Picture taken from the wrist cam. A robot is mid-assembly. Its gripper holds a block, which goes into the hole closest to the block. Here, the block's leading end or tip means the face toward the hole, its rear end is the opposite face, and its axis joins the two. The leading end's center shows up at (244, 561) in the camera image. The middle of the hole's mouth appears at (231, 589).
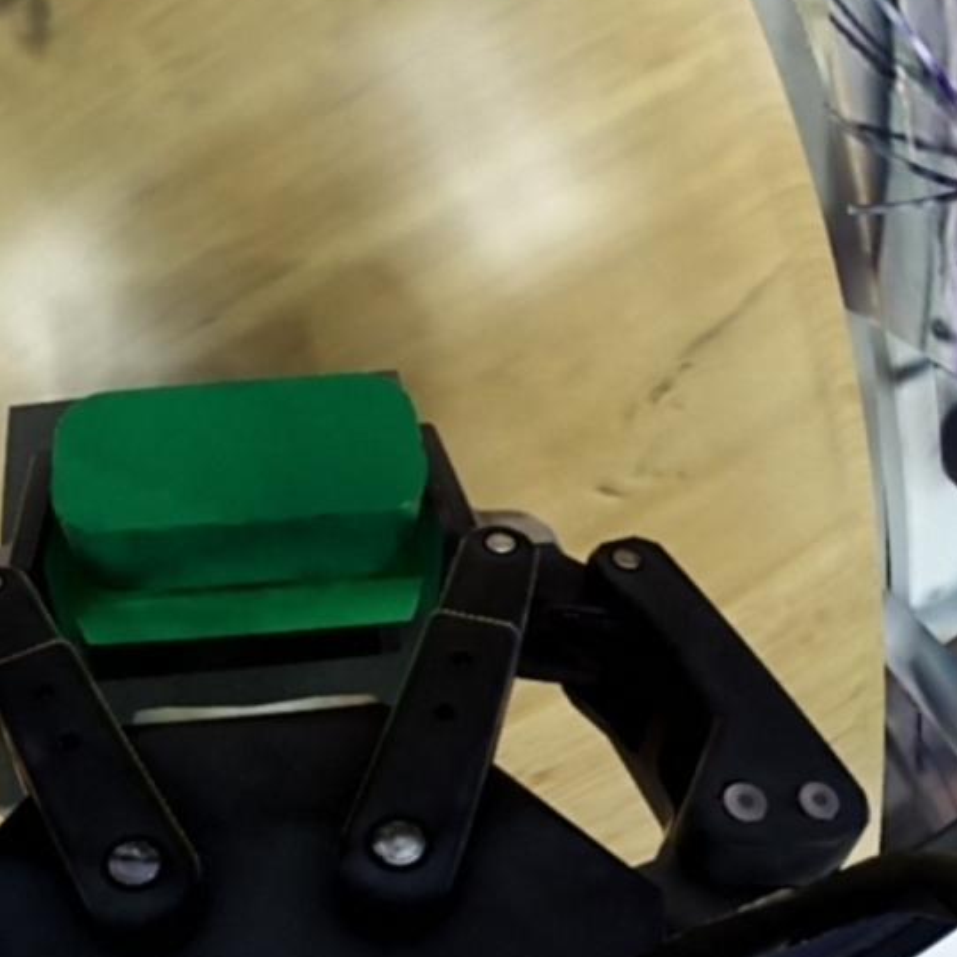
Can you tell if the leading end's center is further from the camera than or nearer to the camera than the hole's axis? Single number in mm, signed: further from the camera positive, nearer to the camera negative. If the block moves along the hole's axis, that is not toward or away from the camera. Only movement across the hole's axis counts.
-0.5
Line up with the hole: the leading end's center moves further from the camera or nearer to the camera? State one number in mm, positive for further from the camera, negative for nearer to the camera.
0.5
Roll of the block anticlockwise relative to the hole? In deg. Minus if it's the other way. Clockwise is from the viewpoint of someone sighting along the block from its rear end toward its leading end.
-1
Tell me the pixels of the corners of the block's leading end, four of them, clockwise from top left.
(89, 507), (389, 484), (413, 620), (86, 645)
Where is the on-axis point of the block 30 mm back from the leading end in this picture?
(238, 479)
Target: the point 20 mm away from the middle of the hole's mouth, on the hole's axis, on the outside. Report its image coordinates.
(227, 544)
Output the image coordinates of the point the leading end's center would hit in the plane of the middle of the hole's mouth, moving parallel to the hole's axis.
(246, 591)
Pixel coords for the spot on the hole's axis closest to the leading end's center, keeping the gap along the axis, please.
(229, 560)
